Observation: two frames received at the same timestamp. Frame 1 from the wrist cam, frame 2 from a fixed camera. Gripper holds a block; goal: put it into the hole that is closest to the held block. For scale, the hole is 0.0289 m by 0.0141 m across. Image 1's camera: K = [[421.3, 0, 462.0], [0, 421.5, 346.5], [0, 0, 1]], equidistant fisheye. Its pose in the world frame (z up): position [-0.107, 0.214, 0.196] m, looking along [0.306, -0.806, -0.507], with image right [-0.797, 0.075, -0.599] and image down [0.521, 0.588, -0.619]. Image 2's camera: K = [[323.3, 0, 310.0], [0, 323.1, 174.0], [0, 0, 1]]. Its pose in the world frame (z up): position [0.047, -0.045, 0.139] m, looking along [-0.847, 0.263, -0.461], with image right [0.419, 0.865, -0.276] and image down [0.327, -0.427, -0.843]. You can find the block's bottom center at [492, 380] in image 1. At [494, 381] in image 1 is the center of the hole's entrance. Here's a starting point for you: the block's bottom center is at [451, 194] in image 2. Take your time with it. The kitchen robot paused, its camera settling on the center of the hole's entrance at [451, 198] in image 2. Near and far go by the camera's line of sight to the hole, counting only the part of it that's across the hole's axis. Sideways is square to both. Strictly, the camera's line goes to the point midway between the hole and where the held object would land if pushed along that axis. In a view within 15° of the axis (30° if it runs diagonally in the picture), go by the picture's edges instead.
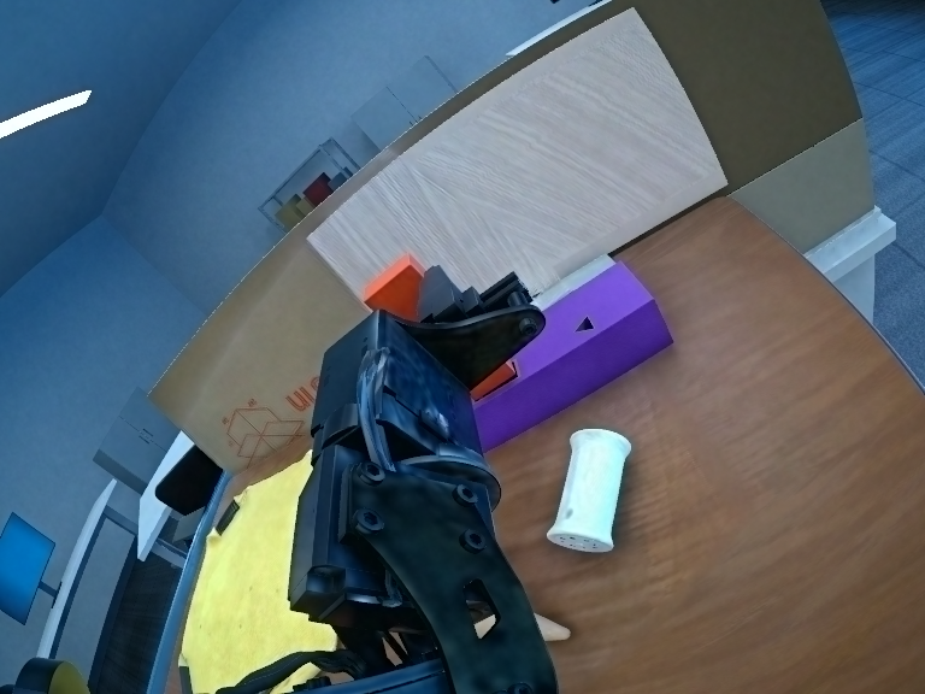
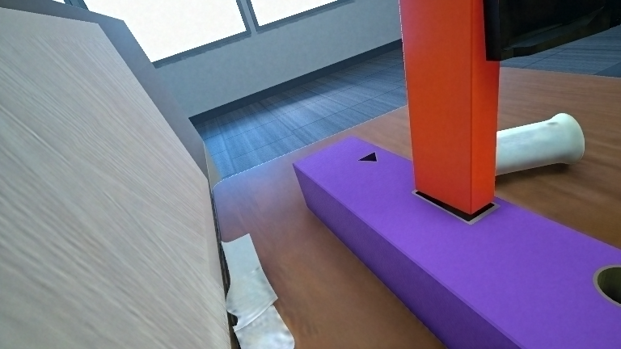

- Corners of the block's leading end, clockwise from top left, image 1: [470, 385], [510, 358], [516, 374], [474, 401]
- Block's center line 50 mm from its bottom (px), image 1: [436, 325]
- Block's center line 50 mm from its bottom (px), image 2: [448, 72]
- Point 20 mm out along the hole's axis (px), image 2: [448, 156]
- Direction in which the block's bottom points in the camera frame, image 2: [0.22, 0.87, 0.44]
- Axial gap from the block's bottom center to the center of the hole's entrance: 2 mm
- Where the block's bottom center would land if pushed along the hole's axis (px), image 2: [452, 198]
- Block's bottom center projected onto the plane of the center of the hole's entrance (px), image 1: [494, 381]
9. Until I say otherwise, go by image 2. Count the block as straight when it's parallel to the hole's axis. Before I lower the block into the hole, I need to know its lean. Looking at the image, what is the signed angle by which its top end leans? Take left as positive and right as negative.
-3°
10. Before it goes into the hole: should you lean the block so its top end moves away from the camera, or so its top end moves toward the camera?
toward
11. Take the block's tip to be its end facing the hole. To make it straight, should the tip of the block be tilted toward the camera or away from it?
The tip should be tilted 3° away from the camera.
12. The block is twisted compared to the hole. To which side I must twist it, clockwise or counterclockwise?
Clockwise
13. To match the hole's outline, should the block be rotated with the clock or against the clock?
with
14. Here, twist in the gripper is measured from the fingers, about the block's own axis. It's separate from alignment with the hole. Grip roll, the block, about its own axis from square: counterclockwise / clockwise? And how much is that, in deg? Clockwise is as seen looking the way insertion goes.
Counterclockwise, 1 degree
